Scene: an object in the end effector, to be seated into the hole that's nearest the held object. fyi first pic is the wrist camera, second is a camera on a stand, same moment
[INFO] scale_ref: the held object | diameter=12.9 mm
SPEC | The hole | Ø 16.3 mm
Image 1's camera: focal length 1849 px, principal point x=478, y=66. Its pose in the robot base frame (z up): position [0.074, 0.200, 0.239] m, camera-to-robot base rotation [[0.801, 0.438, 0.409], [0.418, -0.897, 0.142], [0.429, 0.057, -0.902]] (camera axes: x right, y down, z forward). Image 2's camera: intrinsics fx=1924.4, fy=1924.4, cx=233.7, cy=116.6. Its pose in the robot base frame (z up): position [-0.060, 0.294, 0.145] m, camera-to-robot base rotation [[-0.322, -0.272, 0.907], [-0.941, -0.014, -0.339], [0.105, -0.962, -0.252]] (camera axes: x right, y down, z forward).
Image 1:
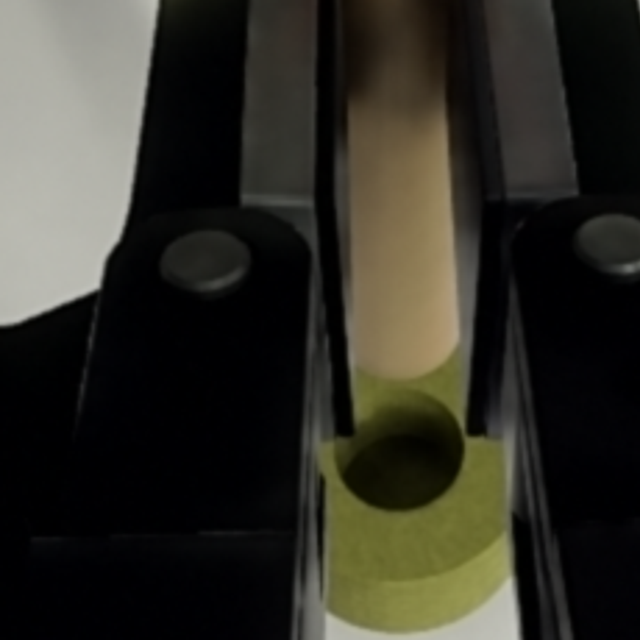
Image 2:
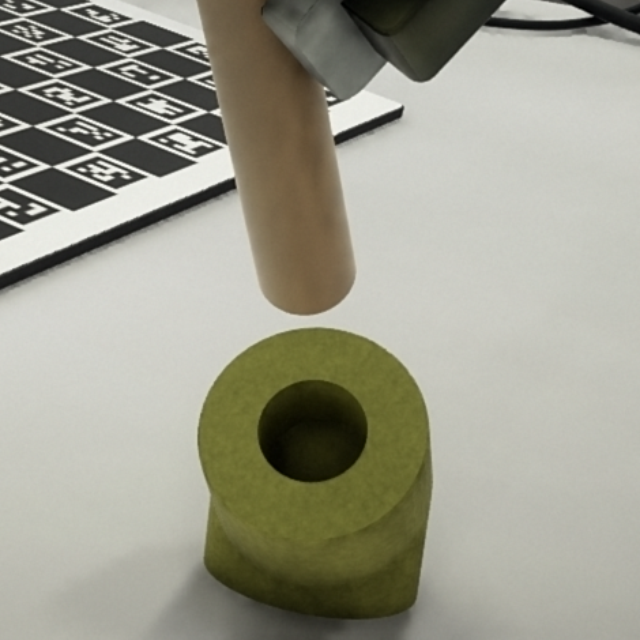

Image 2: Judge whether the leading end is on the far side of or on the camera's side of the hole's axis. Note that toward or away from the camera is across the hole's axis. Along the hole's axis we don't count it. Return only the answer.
far side

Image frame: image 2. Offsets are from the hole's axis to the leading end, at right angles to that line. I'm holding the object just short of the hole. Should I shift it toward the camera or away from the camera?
I should shift it toward the camera.

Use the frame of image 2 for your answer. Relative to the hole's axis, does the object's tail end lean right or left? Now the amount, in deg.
1° left
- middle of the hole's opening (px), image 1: x=399, y=448
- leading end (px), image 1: x=398, y=322
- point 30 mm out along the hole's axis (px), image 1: x=392, y=342
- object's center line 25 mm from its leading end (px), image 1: x=396, y=199
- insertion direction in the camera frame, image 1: [-0.01, 0.57, 0.82]
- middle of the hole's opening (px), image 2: x=312, y=430
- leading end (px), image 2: x=306, y=270
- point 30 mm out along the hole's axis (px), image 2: x=294, y=340
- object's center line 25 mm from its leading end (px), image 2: x=286, y=170
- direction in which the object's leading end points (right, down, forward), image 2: [0.13, 0.54, 0.83]
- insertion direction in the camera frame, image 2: [0.11, 0.54, 0.84]
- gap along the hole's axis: 43 mm
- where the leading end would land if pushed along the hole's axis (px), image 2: x=330, y=408
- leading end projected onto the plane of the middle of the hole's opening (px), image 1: x=406, y=481
